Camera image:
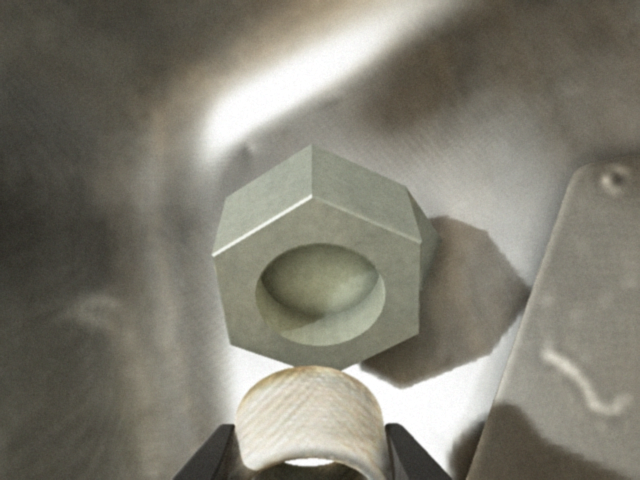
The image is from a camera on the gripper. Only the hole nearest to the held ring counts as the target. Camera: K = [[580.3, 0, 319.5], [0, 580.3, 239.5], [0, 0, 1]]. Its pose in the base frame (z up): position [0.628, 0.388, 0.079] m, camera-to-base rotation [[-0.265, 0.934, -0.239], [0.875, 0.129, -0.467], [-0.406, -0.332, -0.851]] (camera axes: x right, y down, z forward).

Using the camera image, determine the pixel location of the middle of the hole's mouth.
(320, 297)
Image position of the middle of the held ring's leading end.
(309, 422)
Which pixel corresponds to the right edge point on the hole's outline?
(385, 296)
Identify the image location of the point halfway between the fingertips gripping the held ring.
(310, 448)
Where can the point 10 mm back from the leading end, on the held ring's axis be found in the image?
(309, 462)
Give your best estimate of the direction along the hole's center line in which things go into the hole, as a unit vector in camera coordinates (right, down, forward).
[-0.01, -0.54, 0.84]
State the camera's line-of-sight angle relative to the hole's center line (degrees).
38.4°
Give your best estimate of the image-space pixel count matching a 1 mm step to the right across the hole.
4.0
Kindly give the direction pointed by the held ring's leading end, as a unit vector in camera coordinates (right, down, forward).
[-0.02, -0.46, 0.89]
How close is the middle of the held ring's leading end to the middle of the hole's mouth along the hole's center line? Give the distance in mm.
35.8 mm
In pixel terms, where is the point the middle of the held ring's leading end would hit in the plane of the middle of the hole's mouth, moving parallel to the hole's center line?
(309, 307)
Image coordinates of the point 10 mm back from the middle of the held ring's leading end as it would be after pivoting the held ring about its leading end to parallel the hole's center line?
(309, 465)
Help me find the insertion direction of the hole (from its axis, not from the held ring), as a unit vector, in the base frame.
[-0.70, -0.47, -0.53]
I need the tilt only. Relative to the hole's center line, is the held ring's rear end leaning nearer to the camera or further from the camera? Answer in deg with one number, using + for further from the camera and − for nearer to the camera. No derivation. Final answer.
-5.3
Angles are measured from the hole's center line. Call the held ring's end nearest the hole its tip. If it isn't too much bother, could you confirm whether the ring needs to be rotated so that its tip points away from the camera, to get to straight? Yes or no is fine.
No
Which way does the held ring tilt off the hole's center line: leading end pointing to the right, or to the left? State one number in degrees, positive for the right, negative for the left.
-0.4
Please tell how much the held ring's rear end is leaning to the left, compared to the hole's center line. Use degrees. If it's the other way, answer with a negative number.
-0.4
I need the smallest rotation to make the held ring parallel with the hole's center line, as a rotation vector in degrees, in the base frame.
[-1, 5, -2]
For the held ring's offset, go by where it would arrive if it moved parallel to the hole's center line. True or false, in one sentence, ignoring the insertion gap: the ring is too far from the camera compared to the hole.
True, it is too far from the camera.
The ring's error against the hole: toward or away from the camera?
Away
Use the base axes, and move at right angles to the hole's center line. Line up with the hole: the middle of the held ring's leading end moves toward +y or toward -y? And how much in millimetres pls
+y, 2.9 mm
